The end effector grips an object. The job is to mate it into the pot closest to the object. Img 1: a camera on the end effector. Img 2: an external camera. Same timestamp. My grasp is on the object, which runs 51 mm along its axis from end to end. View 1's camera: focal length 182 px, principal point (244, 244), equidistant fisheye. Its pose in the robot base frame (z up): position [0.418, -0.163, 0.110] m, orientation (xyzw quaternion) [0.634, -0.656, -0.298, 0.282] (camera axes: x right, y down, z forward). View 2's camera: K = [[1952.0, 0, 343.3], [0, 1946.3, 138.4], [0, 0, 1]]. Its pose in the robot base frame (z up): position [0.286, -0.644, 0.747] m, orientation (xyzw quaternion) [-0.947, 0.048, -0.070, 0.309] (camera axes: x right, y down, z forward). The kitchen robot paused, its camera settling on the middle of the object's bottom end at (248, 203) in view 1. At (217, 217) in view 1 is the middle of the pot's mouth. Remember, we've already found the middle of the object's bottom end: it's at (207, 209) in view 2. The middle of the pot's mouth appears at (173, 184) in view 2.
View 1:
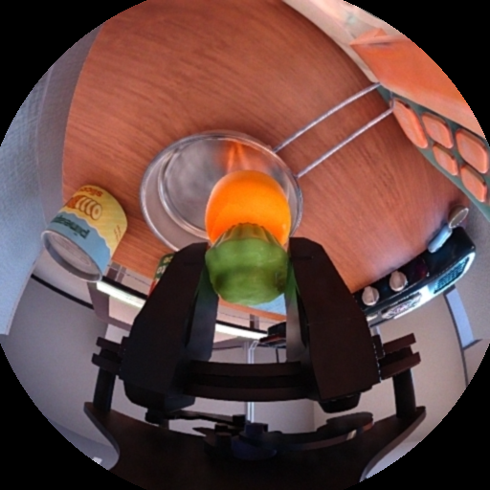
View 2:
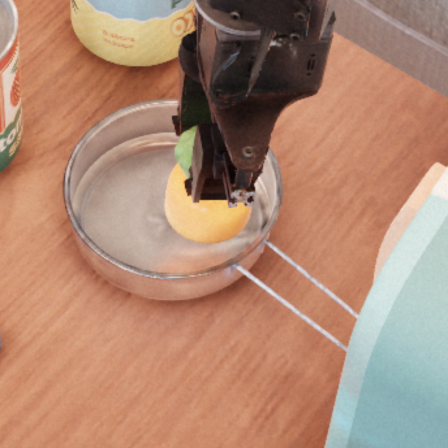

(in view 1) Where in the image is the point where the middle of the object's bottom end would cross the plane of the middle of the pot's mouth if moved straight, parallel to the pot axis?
(248, 197)
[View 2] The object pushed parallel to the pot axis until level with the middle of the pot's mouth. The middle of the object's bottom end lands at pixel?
(207, 216)
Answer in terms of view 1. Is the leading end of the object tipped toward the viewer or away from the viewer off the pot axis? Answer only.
Away
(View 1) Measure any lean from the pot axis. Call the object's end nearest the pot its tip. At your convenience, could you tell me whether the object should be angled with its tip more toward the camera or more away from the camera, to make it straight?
Toward
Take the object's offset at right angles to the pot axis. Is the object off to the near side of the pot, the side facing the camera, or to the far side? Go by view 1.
near
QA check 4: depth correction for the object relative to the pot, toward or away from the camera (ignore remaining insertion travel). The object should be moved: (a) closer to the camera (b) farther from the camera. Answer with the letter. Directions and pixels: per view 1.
b
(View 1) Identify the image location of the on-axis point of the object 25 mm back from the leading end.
(247, 237)
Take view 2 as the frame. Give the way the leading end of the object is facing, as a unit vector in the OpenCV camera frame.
[-0.14, 0.61, 0.78]
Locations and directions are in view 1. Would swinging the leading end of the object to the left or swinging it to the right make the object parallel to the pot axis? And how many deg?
Left, 1 degree
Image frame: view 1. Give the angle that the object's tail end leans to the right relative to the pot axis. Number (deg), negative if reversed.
-1
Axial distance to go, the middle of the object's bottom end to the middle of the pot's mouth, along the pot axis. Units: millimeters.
6 mm
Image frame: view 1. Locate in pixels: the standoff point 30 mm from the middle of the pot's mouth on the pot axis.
(210, 258)
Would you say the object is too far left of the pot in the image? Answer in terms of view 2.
No
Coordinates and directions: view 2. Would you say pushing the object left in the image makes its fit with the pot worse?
No
